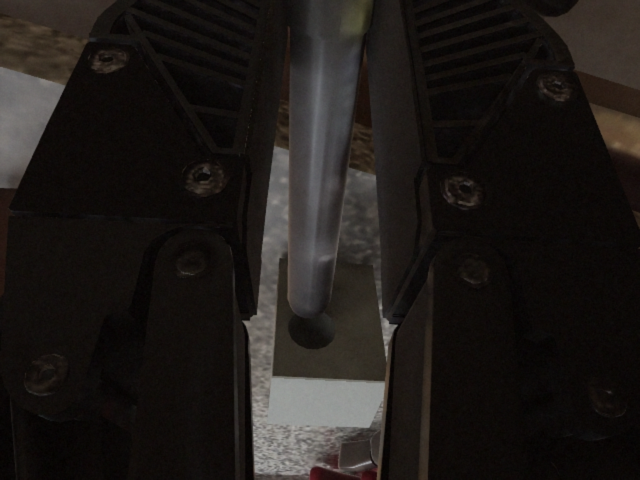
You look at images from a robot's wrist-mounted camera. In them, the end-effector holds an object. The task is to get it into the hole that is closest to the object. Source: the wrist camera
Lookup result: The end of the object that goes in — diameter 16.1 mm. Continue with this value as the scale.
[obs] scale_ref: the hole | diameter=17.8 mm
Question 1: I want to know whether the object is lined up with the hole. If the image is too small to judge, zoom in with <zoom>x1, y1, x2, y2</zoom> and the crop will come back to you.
<zoom>200, 160, 400, 360</zoom>
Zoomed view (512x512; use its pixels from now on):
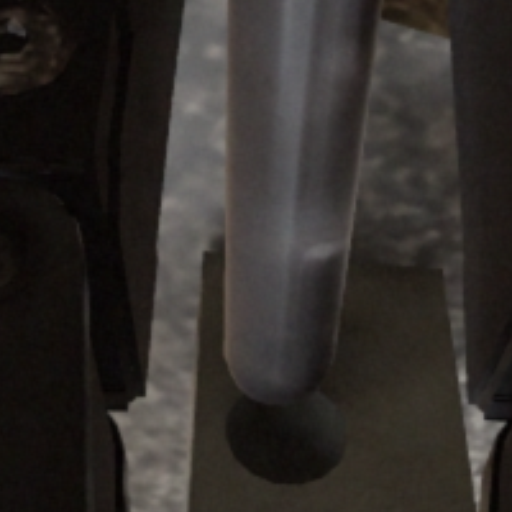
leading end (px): (278, 366)
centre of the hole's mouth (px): (286, 431)
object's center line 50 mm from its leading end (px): (298, 98)
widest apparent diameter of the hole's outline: 124 px
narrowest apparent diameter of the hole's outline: 102 px
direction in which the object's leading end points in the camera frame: [-0.06, 0.71, 0.70]
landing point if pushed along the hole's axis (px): (273, 394)
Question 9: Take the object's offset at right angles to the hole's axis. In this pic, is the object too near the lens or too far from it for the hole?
Too far
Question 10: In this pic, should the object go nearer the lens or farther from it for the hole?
Nearer
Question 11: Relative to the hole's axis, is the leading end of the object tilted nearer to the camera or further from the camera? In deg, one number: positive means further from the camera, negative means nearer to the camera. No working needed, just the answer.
+1
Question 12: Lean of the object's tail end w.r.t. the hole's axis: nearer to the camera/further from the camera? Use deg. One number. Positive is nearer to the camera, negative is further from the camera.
+1
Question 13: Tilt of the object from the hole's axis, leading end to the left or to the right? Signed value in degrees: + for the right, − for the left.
+4
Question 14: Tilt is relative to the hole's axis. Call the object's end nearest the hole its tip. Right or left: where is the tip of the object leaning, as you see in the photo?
right
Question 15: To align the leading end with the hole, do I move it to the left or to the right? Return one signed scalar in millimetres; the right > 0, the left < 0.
+3
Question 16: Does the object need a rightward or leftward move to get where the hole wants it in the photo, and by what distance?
Rightward, 3 mm
